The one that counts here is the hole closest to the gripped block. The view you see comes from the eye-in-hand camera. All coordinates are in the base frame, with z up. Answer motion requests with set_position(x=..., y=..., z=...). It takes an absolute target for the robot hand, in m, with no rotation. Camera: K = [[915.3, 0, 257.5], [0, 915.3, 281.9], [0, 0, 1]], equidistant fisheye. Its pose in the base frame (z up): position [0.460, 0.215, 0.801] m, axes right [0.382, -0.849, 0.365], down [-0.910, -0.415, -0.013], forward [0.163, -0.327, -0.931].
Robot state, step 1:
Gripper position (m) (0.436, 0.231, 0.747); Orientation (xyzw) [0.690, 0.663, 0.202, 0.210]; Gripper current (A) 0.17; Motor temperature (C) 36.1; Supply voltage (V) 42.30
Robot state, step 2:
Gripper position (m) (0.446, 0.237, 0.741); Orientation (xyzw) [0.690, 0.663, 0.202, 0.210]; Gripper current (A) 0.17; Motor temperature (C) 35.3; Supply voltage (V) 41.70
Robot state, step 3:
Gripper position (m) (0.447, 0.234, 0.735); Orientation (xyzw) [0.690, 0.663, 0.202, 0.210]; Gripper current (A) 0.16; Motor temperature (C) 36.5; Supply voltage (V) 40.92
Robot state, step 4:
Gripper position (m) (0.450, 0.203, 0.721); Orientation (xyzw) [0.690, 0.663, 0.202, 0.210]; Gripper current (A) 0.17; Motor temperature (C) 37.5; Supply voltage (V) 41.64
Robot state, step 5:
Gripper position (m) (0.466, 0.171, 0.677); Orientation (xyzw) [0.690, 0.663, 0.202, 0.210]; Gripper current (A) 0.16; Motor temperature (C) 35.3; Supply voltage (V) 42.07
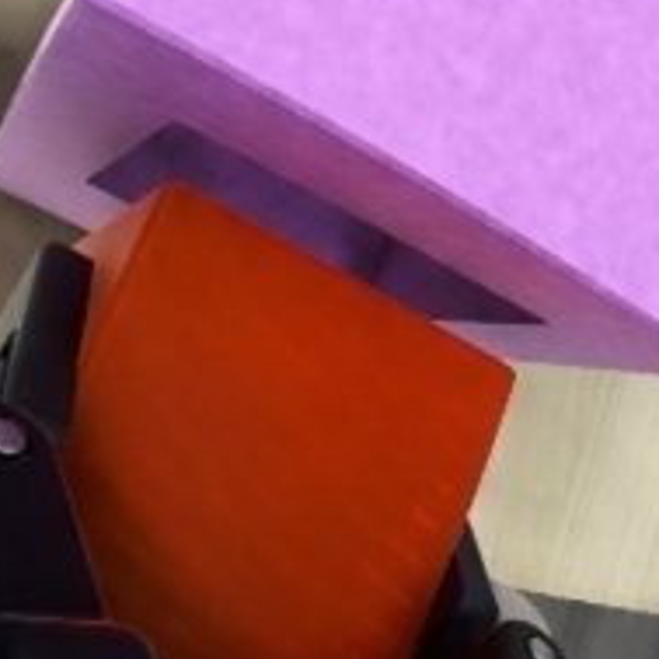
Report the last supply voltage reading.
42.07 V
